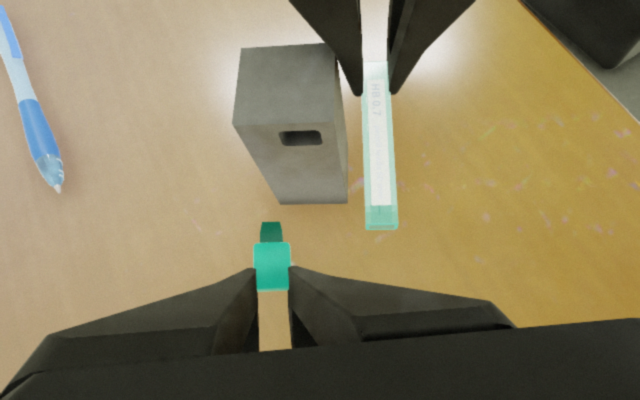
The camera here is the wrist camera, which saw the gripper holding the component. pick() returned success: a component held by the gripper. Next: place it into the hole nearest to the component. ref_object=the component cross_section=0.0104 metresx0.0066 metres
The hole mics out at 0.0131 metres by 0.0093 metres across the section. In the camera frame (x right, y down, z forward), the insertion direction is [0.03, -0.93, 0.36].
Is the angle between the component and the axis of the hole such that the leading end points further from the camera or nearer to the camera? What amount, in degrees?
0.9 deg further
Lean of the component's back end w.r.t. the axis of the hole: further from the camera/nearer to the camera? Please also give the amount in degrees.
0.9 deg nearer
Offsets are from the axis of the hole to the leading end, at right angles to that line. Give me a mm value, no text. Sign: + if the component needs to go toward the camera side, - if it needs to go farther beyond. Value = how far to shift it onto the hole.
2.6
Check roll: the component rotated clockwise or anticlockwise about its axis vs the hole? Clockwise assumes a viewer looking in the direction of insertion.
Clockwise
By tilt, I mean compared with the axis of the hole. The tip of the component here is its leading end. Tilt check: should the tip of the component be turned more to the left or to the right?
right
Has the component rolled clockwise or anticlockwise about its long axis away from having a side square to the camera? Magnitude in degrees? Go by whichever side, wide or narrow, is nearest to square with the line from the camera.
0.6 deg clockwise
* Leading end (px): (270, 222)
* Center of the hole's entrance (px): (300, 138)
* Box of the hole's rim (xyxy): [277, 130, 323, 146]
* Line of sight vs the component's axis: 71.3 deg
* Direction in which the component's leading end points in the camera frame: [-0.07, -0.93, 0.37]
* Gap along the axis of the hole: 27.3 mm
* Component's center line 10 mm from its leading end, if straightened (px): (268, 256)
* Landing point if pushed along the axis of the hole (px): (277, 140)
